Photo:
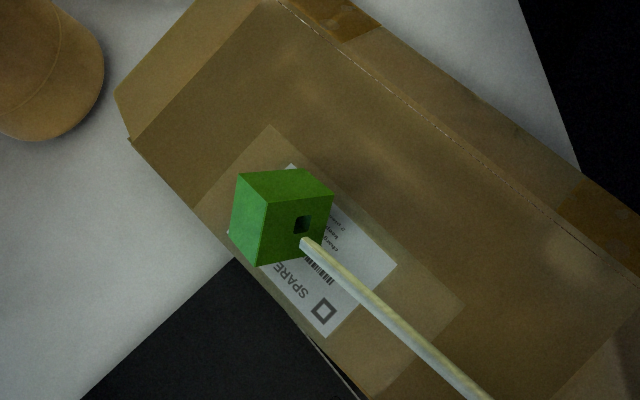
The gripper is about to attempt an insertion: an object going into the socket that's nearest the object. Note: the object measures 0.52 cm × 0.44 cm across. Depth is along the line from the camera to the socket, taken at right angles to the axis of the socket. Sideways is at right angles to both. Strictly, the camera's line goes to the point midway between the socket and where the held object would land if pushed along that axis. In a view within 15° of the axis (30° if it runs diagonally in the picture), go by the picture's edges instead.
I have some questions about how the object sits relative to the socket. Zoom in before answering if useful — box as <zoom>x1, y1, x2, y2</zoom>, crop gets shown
<zoom>250, 200, 360, 310</zoom>
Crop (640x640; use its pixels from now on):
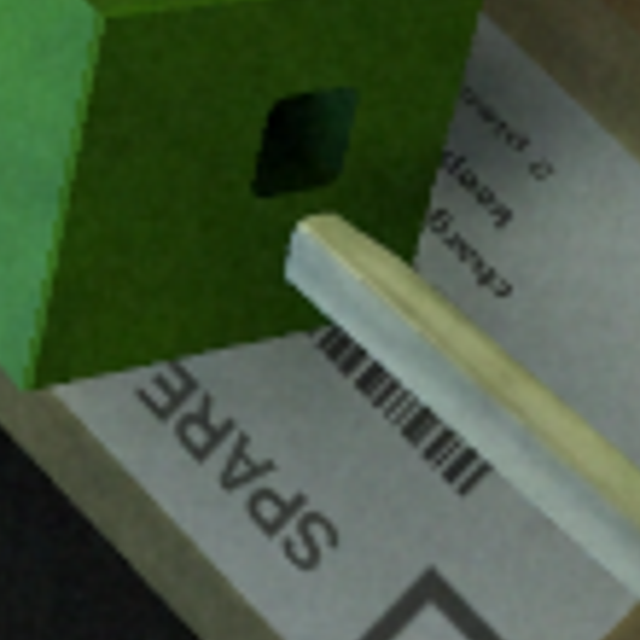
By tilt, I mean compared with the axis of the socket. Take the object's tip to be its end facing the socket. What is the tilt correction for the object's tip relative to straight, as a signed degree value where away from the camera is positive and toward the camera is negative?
+6°
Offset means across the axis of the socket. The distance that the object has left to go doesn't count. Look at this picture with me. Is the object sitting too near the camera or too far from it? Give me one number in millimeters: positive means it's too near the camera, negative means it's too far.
+2 mm
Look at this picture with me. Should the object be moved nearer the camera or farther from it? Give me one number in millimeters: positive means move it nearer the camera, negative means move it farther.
-2 mm
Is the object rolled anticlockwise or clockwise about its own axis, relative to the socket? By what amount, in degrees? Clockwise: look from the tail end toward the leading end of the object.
Unclear from this view: somewhere between 6° clockwise and 23° anticlockwise. A closer look or another angle would help.
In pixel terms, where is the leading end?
(307, 242)
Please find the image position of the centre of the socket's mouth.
(305, 142)
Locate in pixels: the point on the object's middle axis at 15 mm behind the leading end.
(449, 369)
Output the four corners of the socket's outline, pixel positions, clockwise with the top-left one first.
(271, 98), (363, 83), (337, 185), (247, 201)
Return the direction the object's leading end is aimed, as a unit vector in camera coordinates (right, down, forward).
[-0.64, -0.50, 0.58]
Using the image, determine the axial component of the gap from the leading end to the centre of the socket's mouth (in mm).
8
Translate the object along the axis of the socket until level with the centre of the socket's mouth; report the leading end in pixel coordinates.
(244, 179)
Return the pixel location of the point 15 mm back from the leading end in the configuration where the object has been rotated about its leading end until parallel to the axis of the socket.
(432, 368)
